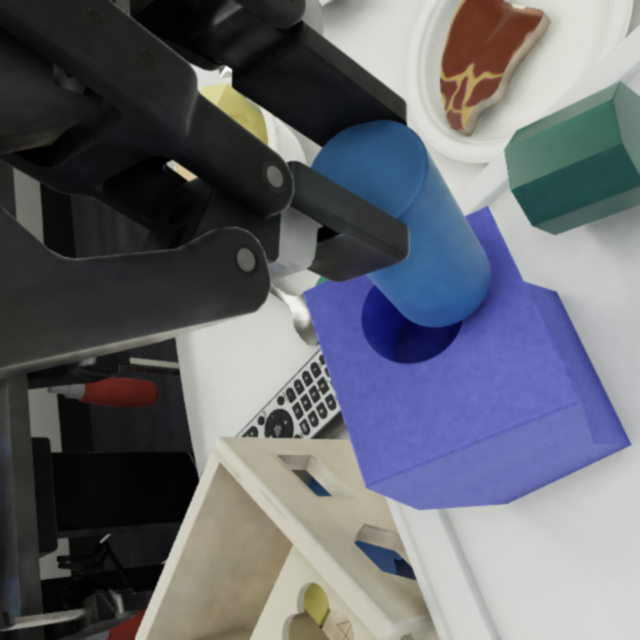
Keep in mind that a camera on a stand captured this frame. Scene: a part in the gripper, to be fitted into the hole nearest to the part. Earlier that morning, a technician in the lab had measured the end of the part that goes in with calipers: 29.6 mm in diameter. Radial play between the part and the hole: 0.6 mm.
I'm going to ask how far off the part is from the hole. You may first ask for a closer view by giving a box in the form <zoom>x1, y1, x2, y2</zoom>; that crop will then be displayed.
<zoom>290, 80, 580, 370</zoom>
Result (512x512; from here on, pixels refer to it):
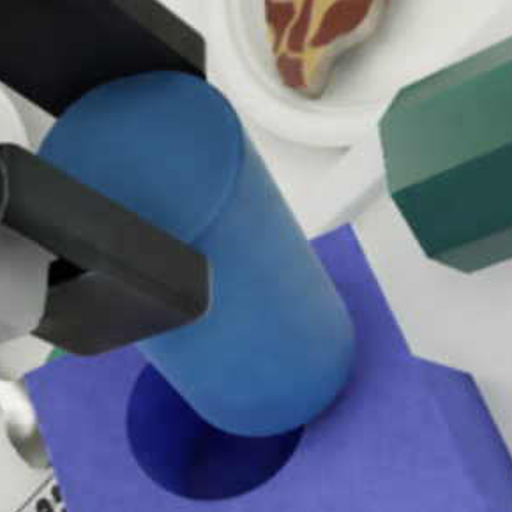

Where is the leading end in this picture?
(265, 353)

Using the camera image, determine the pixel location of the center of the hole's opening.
(214, 411)

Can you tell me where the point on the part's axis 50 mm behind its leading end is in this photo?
(159, 205)

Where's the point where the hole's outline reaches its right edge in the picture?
(307, 398)

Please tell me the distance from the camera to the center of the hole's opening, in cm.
22.2 cm

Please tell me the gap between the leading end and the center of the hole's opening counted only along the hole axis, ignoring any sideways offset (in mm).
1.6 mm

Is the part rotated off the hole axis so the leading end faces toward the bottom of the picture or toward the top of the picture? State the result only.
Down

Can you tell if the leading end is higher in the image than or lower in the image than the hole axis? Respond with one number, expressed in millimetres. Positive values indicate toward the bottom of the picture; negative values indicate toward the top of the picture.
-8.3

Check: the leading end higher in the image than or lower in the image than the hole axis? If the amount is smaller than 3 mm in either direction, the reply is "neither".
Higher

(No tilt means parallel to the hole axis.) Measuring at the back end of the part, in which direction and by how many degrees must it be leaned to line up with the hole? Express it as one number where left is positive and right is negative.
-3°

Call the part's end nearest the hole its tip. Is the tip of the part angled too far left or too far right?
Too far right
